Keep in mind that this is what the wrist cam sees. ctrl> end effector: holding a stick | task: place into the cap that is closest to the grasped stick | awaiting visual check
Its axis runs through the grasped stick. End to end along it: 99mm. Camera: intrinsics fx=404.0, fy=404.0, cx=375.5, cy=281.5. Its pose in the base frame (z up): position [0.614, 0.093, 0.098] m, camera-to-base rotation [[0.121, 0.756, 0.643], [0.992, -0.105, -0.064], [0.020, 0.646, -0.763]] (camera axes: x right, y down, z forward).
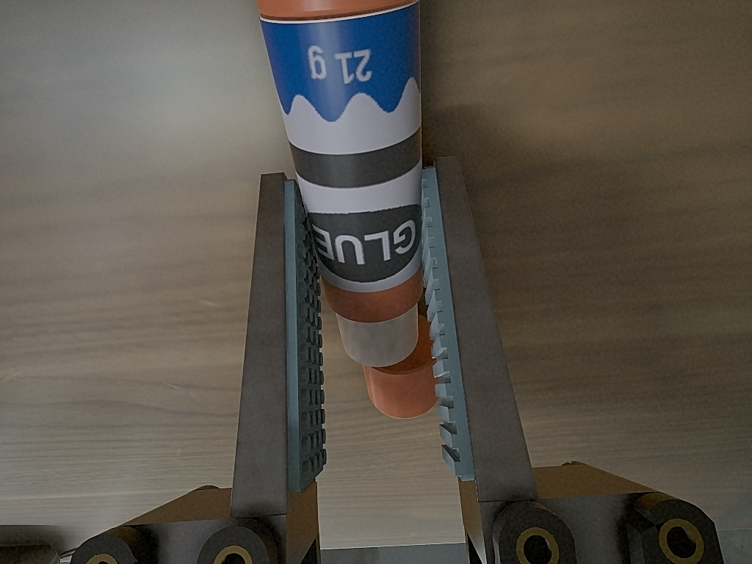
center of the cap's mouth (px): (399, 340)
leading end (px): (380, 335)
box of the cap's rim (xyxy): [363, 314, 437, 370]
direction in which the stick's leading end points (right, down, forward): [0.09, 0.74, 0.66]
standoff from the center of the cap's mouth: 5.8 mm
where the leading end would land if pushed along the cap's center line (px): (381, 348)

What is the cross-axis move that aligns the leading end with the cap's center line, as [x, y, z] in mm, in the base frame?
[0.1, 5.8, -2.6]

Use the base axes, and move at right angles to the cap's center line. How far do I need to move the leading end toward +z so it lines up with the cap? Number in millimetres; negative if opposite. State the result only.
-2.6

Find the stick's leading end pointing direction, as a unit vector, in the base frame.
[1.00, -0.03, -0.03]

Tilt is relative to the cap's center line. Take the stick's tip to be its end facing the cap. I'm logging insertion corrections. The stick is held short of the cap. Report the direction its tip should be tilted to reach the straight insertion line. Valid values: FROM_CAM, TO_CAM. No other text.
TO_CAM

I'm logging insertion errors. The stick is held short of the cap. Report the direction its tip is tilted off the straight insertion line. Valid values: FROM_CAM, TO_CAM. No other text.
FROM_CAM

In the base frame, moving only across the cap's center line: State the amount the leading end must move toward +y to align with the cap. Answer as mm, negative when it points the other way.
5.8

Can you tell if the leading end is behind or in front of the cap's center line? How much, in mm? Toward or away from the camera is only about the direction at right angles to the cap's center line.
in front, 2.3 mm

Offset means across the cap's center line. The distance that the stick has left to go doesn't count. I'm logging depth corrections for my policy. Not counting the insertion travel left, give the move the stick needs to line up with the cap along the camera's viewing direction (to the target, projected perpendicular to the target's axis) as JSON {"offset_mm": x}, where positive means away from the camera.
{"offset_mm": 2.3}
